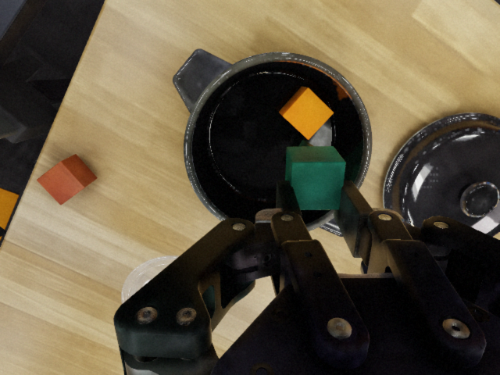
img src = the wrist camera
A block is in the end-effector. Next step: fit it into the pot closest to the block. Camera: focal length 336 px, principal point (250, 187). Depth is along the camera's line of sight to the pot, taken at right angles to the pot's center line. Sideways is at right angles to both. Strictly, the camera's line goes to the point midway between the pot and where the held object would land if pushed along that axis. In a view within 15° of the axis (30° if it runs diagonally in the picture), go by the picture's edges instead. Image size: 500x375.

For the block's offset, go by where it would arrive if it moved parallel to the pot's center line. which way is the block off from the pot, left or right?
right

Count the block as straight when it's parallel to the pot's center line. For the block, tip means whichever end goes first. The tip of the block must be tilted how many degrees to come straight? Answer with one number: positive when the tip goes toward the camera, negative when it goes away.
-3.8°

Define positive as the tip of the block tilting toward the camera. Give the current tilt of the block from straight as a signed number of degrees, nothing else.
3.8

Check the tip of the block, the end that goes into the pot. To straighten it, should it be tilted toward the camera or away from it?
Away from it

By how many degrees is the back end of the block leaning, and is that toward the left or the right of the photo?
4.1°, toward the left.

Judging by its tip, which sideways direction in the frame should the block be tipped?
Left

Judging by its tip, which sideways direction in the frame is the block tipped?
Right
